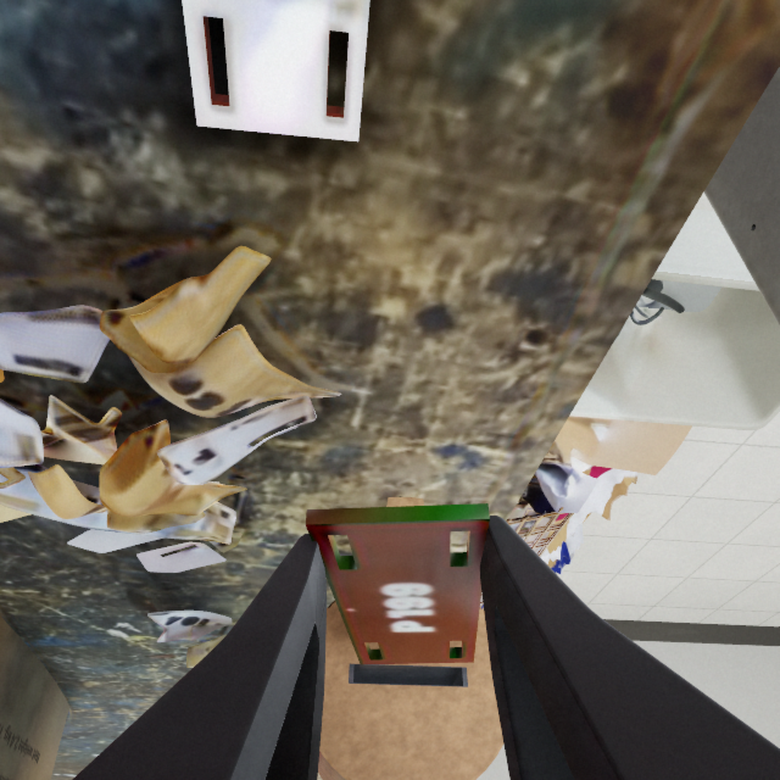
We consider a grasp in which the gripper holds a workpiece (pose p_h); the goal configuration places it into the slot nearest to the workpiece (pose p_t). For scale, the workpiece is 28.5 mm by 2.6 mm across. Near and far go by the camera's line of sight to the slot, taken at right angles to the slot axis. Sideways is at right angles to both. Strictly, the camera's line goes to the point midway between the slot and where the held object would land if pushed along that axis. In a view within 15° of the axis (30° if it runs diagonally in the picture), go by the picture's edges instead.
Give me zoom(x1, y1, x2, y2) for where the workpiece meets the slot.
zoom(270, 400, 650, 780)
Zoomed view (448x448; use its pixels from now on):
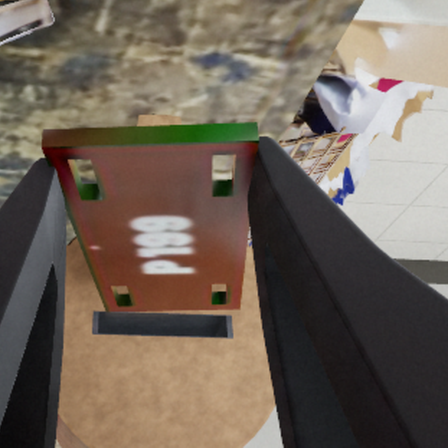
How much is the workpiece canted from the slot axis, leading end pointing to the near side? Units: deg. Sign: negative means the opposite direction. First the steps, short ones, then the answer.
Leading end at (172, 304)
50 mm back along its center line: (160, 218)
If it were straight, that would be at (208, 204)
The difference has a component of 28.9 px to the near side
At about 5.69 px/mm, that's 28.9 / 5.69 = 5.1 mm
Its tail end leans asin(5.1 / 50) = 6° that way, so its leading end points to the far side
Final answer: -6
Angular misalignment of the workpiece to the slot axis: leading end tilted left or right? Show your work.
Leading end at (172, 304)
50 mm back along its center line: (160, 218)
If it were straight, that would be at (208, 204)
The difference has a component of 40.3 px left
At about 6.19 px/mm, that's 40.3 / 6.19 = 6.5 mm
Its tail end leans asin(6.5 / 50) = 7° that way, so its leading end points right
Final answer: Right
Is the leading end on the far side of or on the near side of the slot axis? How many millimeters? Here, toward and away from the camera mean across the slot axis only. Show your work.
Leading end at (172, 304), slot at (163, 324)
Gap along the axis ≈ 22.4 mm
Pushed straight in, it lands at (161, 335)
Its miss has a component of 10.8 px to the near side
Scale that way ≈ 4.33 px/mm
Offset = 10.8 / 4.33 = 2.5 mm
Final answer: 2.5 mm to the near side
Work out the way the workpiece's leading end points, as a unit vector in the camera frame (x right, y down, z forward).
[0.07, 0.61, 0.79]
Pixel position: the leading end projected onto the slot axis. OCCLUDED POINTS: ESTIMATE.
(174, 292)
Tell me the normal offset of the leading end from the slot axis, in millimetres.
2.5
